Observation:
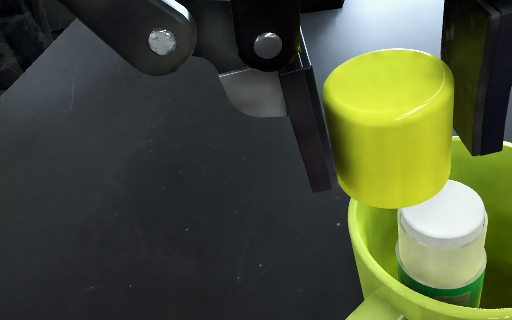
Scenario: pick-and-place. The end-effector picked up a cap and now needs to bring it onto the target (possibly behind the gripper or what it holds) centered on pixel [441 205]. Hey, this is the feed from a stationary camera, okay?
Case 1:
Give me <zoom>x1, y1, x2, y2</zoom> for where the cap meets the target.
<zoom>202, 0, 512, 310</zoom>
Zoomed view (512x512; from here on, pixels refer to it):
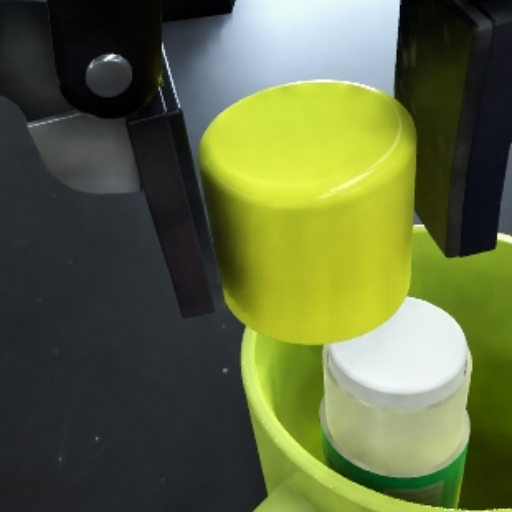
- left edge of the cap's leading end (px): (222, 276)
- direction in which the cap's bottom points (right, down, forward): [0.26, 0.71, 0.65]
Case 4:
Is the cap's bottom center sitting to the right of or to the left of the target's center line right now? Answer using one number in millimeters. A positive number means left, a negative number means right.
14
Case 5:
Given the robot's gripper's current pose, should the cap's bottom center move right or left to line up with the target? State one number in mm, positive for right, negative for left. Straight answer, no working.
14
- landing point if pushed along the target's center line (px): (318, 364)
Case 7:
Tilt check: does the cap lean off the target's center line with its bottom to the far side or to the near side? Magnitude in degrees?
far side, 1 degree
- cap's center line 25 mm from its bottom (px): (302, 156)
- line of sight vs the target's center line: 41 degrees
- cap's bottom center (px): (311, 275)
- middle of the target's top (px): (395, 339)
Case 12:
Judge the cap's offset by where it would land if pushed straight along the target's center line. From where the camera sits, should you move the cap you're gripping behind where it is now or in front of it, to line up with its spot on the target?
Behind
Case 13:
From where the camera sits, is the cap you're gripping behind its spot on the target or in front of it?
In front
